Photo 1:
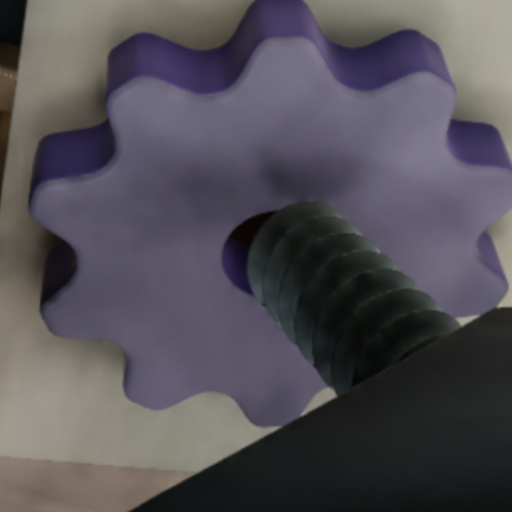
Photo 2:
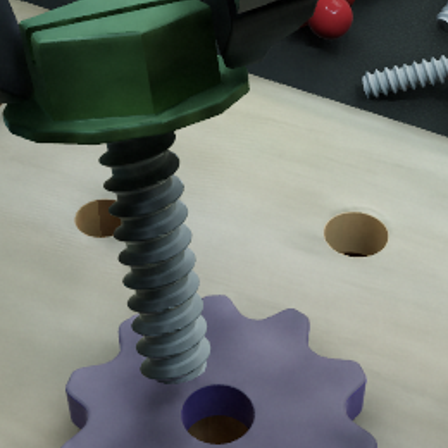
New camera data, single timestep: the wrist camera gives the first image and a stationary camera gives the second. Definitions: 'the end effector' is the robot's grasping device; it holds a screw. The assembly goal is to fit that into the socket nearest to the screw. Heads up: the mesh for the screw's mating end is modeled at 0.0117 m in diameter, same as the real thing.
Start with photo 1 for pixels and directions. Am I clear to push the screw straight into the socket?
Not yet. Swing the screw's back end 18° left and 11° away from the camera, pivoting on its leading end. Shift the screw 1.9 mm left and 7.3 mm away from the camera. Then slide it straight in.
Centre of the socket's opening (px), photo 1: (278, 256)
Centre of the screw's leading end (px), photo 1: (295, 246)
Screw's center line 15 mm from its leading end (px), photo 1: (359, 313)
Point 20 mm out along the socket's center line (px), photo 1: (296, 389)
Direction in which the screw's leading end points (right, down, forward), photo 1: [-0.41, -0.37, 0.84]
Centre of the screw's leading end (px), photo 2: (174, 370)
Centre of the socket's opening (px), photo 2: (217, 413)
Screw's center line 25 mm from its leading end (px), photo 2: (148, 231)
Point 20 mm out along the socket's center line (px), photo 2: (216, 334)
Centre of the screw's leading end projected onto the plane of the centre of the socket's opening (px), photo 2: (176, 399)
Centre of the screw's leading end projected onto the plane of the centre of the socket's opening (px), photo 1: (288, 199)
